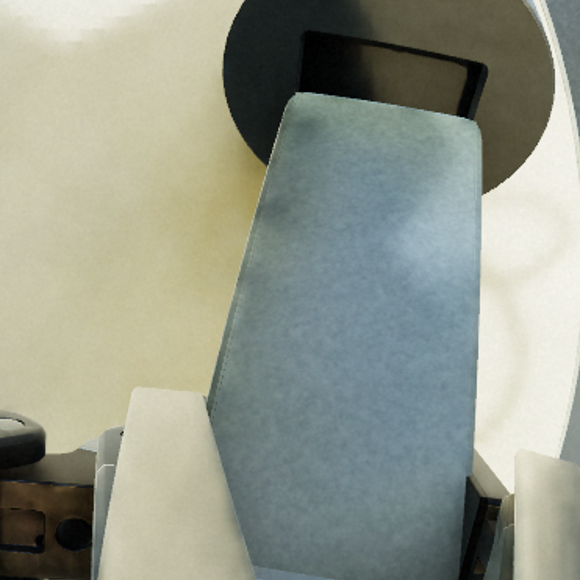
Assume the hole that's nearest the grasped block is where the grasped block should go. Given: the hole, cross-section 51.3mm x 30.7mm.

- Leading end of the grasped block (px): [381, 140]
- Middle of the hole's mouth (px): [386, 92]
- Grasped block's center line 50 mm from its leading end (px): [359, 289]
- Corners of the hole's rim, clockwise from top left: [301, 29], [491, 65], [462, 153], [291, 121]
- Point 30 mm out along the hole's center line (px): [379, 150]
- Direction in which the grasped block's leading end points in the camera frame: [0.12, -0.90, 0.42]
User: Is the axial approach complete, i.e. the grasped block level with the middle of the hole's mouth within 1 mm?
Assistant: No
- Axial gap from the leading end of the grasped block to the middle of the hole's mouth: 13.8 mm
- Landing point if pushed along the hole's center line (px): [384, 115]
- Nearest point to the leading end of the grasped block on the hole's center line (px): [383, 116]
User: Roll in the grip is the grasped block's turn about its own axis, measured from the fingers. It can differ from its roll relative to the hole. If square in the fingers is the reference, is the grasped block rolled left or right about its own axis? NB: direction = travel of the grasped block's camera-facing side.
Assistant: Left
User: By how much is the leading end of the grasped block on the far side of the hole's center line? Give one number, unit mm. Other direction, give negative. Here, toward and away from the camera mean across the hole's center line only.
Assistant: +7.8
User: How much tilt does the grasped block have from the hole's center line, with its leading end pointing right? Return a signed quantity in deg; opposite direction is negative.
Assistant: +1
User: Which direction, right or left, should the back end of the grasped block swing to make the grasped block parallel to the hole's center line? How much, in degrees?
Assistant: Right, 1°
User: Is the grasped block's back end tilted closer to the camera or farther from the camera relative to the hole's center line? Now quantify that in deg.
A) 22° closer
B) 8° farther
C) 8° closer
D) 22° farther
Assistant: B
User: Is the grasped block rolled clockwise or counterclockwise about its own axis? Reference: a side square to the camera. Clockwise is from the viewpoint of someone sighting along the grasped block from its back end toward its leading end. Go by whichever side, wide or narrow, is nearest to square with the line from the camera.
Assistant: Clockwise
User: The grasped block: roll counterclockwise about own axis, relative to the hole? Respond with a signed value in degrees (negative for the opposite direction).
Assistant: +1
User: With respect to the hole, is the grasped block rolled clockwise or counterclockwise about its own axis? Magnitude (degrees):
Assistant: Counterclockwise, 1°
